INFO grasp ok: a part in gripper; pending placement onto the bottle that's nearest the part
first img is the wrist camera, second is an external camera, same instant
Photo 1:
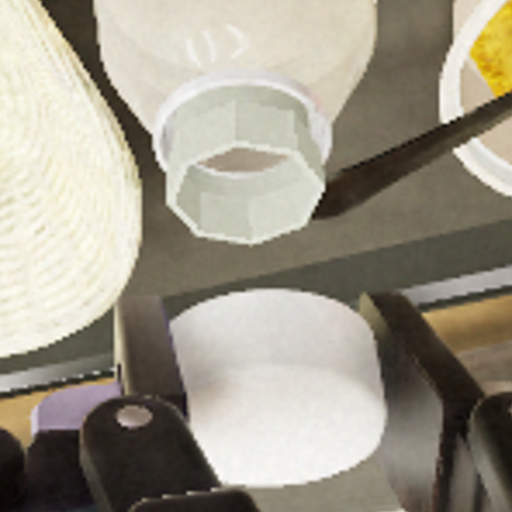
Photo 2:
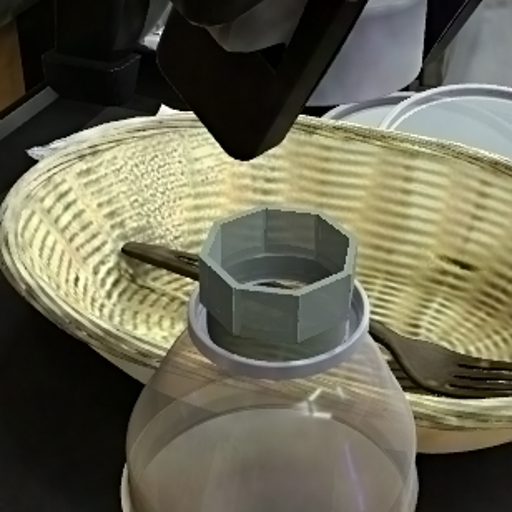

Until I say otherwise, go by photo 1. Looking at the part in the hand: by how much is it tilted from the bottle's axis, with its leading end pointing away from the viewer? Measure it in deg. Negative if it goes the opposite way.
0
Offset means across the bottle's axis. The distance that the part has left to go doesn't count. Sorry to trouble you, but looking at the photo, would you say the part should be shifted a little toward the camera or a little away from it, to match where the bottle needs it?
away
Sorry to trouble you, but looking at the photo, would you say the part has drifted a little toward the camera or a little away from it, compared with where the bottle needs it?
toward
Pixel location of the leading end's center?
(263, 354)
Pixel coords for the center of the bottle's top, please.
(245, 195)
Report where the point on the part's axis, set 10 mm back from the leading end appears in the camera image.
(268, 411)
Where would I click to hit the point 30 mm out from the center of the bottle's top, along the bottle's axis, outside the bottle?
(255, 331)
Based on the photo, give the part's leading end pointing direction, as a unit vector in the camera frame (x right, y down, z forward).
[0.04, -0.73, 0.68]
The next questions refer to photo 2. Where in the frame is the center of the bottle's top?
(279, 246)
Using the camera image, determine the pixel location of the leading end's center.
(311, 56)
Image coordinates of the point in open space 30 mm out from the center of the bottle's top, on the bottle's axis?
(283, 94)
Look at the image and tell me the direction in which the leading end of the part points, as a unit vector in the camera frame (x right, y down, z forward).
[-0.06, 0.86, 0.51]
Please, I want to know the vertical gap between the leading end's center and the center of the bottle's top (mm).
38.5 mm
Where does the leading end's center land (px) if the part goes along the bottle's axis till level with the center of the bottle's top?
(303, 259)
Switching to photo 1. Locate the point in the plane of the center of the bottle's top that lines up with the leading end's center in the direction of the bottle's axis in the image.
(248, 174)
